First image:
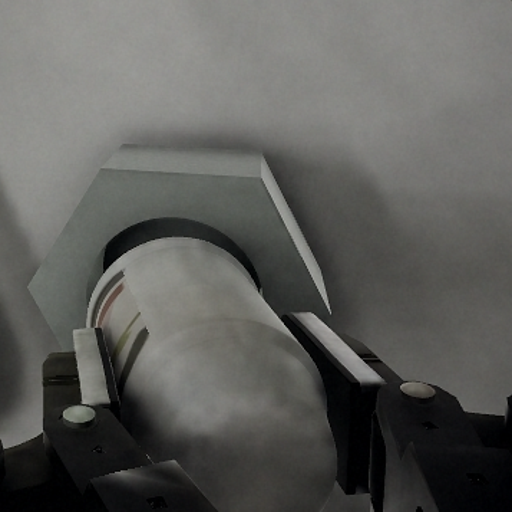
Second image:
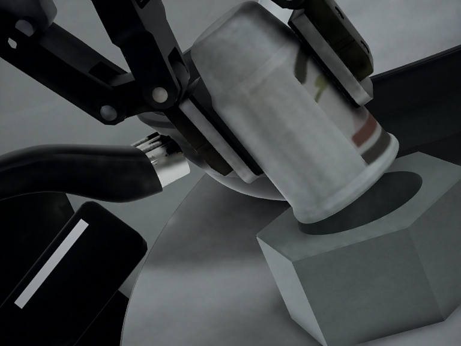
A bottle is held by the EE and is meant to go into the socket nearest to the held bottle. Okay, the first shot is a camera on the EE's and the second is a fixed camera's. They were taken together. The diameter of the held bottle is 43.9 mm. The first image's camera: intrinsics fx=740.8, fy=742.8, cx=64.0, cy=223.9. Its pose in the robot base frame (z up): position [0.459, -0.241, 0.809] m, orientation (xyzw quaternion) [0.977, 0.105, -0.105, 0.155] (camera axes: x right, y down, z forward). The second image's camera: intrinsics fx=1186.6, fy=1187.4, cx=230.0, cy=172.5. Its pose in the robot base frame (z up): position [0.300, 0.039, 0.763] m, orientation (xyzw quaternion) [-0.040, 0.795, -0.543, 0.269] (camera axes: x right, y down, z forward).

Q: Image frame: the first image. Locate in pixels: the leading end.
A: (173, 320)

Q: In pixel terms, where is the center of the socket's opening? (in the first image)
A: (172, 302)

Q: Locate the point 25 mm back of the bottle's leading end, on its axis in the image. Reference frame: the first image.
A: (194, 361)

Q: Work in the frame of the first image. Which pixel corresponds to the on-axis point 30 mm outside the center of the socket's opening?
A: (158, 353)

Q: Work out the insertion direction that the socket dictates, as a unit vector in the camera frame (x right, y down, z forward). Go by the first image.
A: [0.24, -0.28, 0.93]

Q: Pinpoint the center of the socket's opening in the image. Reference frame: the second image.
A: (359, 202)

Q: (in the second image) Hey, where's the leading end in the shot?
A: (349, 182)

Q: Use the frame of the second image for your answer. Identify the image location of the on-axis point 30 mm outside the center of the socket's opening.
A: (327, 124)

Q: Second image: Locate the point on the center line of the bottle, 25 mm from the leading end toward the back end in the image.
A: (304, 127)

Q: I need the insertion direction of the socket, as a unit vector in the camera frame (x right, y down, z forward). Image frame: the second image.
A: [0.38, 0.88, 0.27]

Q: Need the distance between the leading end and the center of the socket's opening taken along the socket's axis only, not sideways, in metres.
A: 0.008

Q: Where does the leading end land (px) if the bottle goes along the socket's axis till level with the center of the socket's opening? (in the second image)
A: (356, 201)

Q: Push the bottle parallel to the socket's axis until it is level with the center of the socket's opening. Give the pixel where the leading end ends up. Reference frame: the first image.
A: (176, 308)

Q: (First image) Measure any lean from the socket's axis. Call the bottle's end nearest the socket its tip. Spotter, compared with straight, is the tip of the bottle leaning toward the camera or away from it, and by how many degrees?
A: Away from the camera, 6°

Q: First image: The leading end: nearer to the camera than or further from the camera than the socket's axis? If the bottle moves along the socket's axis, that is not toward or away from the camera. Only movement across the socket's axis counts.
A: further

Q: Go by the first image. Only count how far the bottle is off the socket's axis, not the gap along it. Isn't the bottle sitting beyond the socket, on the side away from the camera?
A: Yes
